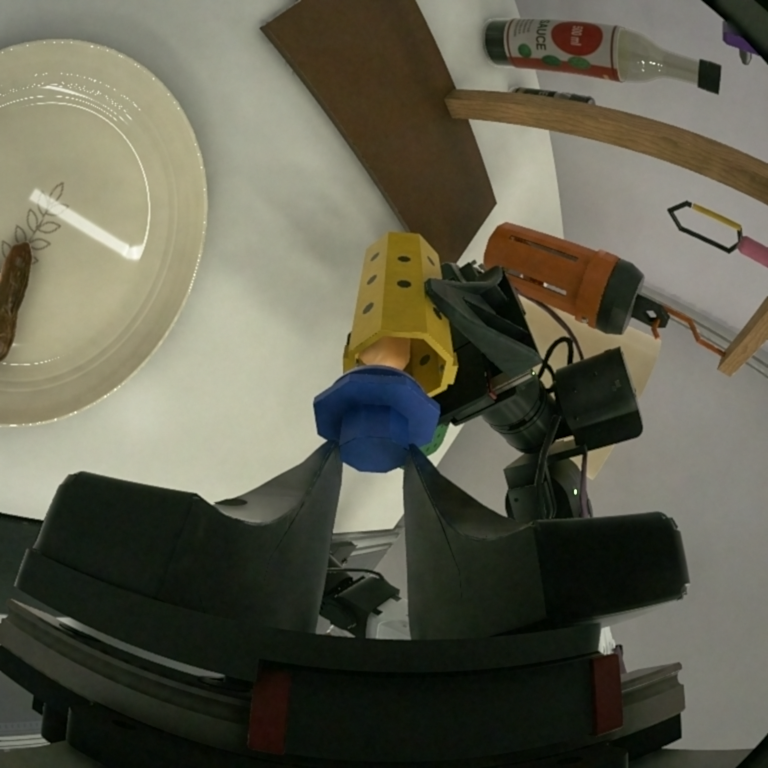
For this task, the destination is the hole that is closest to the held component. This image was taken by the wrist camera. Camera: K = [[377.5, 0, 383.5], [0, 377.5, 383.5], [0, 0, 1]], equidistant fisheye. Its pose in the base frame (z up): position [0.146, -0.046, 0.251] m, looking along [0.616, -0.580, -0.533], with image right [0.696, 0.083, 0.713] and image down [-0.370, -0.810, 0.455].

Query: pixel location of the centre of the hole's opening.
(399, 371)
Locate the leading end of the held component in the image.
(377, 395)
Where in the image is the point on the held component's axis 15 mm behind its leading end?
(375, 425)
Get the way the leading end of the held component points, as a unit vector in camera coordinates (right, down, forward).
[0.04, -0.73, 0.68]
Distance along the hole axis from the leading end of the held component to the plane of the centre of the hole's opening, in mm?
19.6 mm
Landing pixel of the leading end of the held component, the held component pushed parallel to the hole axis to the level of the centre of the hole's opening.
(379, 361)
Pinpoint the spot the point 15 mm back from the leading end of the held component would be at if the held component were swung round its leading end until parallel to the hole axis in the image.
(375, 424)
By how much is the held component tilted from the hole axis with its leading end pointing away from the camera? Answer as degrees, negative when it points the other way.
0
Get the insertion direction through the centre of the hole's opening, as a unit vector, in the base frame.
[0.72, 0.20, -0.67]
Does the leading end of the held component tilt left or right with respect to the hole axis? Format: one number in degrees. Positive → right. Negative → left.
0
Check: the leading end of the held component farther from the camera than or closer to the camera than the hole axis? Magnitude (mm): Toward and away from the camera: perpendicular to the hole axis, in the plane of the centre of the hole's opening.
5.5 mm closer
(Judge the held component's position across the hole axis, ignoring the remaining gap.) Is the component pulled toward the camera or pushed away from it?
pulled
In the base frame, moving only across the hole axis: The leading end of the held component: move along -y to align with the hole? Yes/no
Yes
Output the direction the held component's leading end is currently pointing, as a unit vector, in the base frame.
[0.72, 0.20, -0.67]
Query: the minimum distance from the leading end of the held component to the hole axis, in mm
10.4
